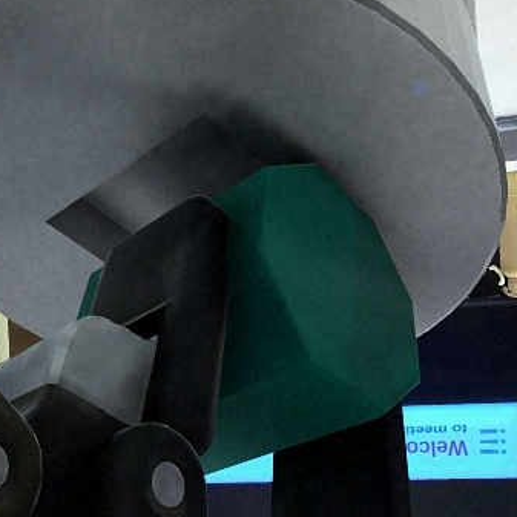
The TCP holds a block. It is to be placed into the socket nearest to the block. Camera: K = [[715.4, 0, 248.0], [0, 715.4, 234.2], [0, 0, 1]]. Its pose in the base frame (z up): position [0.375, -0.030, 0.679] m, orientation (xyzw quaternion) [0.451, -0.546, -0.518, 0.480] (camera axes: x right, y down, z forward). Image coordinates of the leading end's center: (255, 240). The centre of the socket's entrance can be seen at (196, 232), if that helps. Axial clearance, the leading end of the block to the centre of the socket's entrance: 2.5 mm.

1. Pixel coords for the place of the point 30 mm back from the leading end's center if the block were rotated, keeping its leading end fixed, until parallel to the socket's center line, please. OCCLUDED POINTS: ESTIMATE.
(241, 387)

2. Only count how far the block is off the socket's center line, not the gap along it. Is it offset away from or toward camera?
Toward

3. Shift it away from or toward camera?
Away

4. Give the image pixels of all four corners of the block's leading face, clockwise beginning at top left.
(142, 257), (311, 156), (378, 222), (210, 307)

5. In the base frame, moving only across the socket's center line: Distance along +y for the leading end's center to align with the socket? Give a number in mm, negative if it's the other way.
11.1

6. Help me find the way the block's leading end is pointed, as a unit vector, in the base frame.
[-0.70, -0.04, -0.72]

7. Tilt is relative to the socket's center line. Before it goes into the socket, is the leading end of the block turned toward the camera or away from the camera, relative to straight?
away

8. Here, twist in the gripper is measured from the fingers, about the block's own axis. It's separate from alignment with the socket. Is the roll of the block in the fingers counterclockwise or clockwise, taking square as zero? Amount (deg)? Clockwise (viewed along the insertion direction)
Counterclockwise, 1°

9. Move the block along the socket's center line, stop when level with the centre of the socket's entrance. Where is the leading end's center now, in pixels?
(255, 230)

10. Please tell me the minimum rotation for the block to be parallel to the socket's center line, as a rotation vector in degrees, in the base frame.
[0, -2, 0]

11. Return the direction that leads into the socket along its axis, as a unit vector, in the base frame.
[-0.67, -0.03, -0.74]

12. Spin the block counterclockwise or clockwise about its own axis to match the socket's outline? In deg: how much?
Clockwise, 1°

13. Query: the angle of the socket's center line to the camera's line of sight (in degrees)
49°

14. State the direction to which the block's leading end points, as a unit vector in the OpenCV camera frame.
[0.09, -0.72, 0.69]

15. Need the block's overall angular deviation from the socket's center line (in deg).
2°
